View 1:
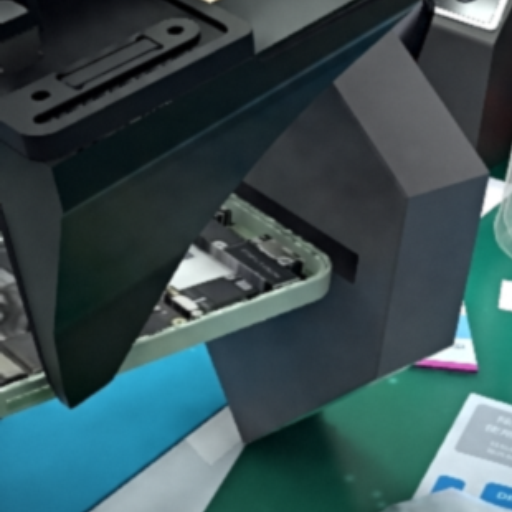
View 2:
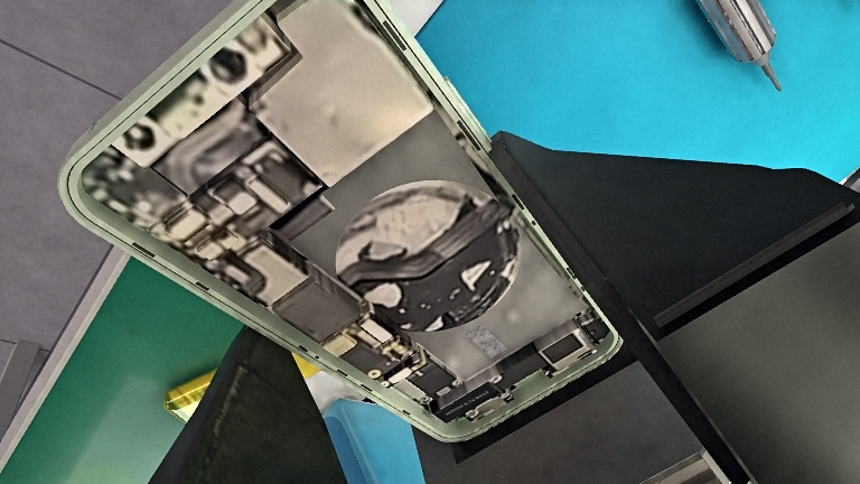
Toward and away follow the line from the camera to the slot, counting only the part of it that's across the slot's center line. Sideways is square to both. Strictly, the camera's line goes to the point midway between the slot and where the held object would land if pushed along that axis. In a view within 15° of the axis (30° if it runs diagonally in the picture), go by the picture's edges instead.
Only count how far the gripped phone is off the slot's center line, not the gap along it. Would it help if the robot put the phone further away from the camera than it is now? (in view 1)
No
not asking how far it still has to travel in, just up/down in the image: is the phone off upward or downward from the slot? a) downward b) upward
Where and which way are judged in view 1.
a
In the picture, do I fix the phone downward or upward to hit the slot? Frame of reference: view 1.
Fix it upward in the picture.
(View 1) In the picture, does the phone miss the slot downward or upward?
It misses downward in the picture.
